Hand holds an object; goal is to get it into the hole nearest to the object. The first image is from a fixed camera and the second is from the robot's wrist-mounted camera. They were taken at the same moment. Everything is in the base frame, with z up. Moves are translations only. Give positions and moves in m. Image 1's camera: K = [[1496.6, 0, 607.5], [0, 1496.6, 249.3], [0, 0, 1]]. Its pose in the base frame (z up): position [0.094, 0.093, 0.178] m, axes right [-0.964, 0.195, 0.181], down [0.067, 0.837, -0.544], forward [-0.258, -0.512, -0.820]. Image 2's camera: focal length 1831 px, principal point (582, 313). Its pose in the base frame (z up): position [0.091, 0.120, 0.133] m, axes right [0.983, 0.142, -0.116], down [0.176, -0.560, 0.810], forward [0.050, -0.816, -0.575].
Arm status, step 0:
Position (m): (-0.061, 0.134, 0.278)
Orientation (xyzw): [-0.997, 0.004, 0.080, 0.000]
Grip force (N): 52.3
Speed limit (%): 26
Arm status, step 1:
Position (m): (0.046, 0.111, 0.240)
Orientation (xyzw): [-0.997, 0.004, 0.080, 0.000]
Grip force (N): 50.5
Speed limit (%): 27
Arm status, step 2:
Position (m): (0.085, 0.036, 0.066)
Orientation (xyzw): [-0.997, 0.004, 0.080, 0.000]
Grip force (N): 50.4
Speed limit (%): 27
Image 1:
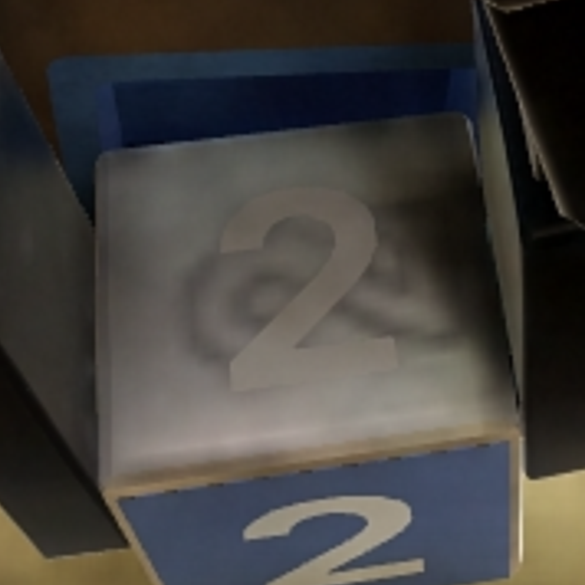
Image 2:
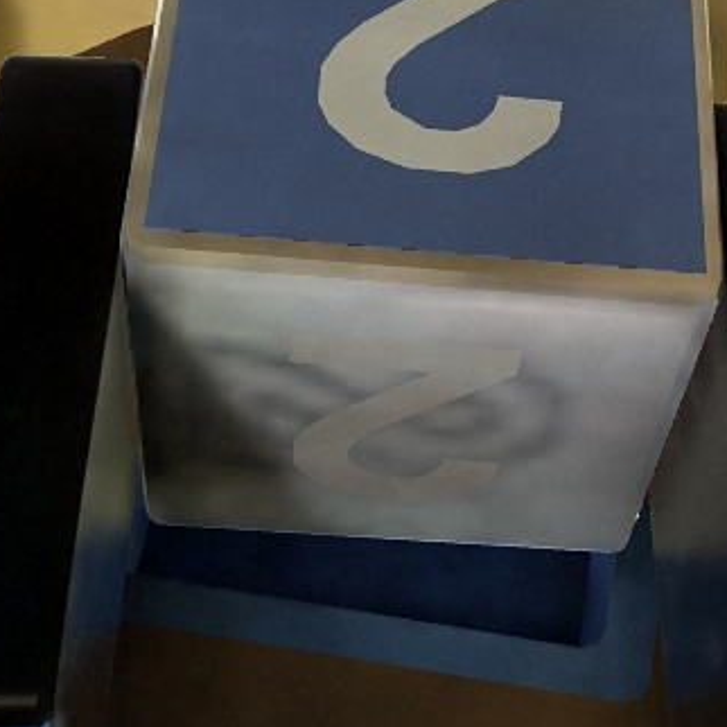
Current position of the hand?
(0.085, 0.036, 0.066)
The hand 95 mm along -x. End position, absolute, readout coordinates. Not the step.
(-0.010, 0.036, 0.066)
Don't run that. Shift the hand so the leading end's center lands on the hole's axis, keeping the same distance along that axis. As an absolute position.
(0.085, 0.036, 0.068)
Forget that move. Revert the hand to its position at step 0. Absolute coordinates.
(-0.061, 0.134, 0.278)
